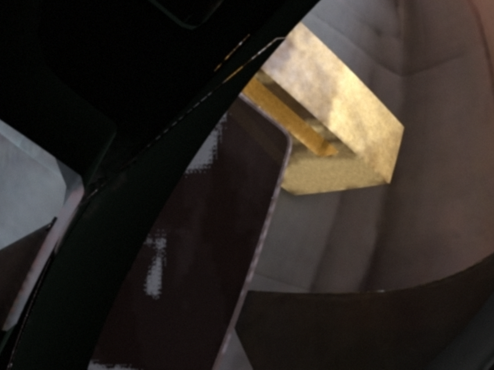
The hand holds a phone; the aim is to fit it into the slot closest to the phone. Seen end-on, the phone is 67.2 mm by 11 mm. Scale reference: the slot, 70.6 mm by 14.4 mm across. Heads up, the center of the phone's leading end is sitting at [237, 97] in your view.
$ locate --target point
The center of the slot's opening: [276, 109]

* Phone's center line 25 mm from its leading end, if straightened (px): [207, 140]
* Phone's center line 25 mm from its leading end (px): [216, 142]
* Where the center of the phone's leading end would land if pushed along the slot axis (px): [241, 90]
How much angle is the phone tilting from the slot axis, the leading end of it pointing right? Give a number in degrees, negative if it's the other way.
-9
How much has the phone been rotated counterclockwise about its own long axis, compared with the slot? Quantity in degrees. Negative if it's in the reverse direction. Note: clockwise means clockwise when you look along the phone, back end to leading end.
-6
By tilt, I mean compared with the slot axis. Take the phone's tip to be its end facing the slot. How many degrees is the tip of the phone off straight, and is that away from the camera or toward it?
6°, away from the camera
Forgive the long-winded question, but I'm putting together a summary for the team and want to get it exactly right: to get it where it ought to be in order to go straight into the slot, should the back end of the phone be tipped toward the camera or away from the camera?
Away
